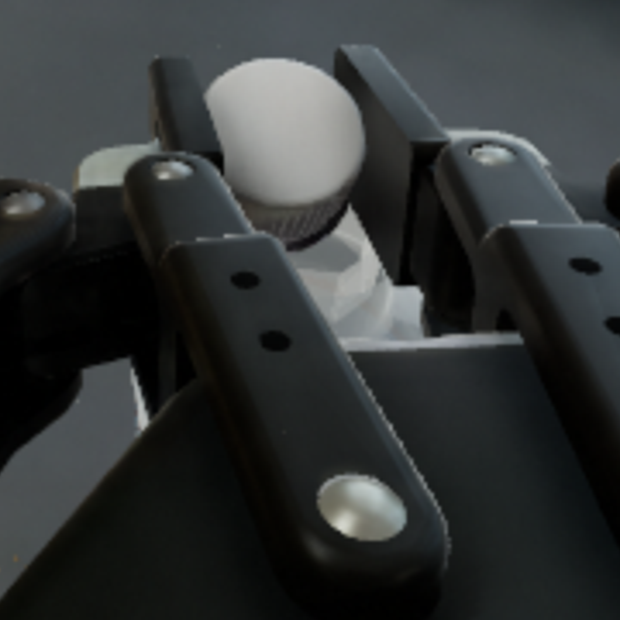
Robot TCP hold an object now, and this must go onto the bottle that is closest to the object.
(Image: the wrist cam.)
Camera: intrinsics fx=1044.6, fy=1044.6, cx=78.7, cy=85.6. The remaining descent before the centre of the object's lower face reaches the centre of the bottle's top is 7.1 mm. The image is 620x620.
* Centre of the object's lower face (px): (265, 176)
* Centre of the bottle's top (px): (319, 225)
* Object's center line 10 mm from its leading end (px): (274, 148)
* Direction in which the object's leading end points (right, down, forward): [0.01, 0.51, 0.86]
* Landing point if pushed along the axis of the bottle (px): (262, 202)
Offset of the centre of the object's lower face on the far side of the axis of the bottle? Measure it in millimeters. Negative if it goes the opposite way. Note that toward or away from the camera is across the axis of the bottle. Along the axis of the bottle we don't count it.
3
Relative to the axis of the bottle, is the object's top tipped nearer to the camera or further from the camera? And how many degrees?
11 degrees nearer
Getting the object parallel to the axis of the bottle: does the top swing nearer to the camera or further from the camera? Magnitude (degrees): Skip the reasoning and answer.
11 degrees further
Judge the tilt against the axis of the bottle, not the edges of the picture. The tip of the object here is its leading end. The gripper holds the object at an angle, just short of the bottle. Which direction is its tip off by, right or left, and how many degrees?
Left, 6 degrees
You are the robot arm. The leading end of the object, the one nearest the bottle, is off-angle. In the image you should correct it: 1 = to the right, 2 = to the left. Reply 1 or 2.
1
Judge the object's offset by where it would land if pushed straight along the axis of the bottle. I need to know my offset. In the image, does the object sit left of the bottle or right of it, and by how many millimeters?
Left of it, 10 mm
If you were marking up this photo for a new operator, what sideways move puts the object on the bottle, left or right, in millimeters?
Right, 10 mm
